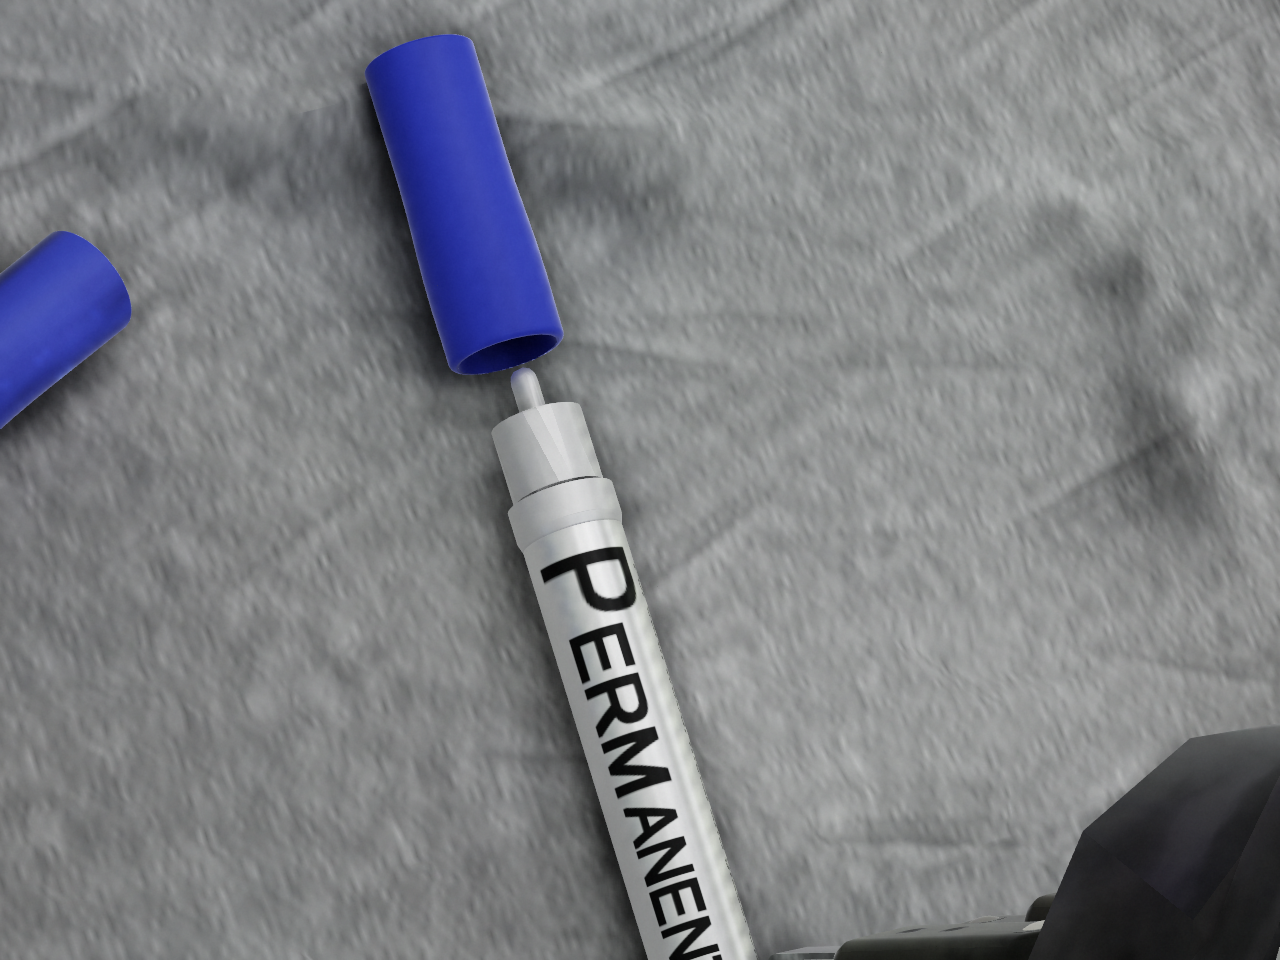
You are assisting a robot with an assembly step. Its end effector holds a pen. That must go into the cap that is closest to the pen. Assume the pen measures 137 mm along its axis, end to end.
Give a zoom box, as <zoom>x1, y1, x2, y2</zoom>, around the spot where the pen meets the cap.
<zoom>370, 210, 830, 670</zoom>
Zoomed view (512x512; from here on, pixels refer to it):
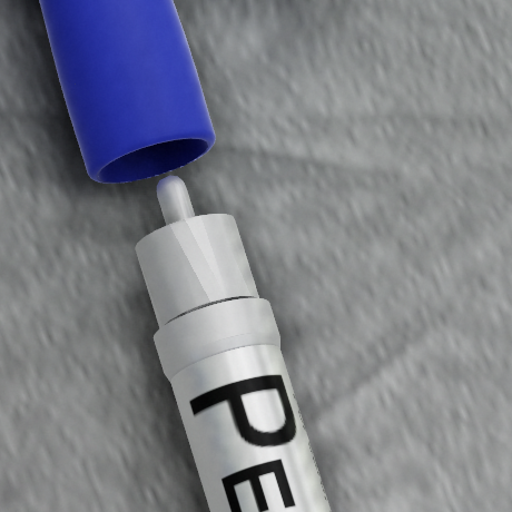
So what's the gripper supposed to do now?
Shift the pen 1 mm left and 1 mm away from the camera. Then push it straight in.
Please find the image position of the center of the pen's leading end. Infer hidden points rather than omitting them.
(167, 176)
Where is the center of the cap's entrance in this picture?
(153, 160)
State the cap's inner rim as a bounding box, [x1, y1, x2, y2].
[98, 138, 207, 182]
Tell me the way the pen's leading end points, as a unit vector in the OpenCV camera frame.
[-0.29, -0.92, 0.25]
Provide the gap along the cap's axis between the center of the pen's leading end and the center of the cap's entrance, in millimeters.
3
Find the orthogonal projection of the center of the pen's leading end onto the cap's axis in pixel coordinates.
(159, 181)
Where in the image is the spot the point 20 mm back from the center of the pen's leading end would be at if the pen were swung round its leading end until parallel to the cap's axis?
(212, 326)
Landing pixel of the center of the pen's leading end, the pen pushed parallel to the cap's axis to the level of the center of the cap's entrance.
(160, 155)
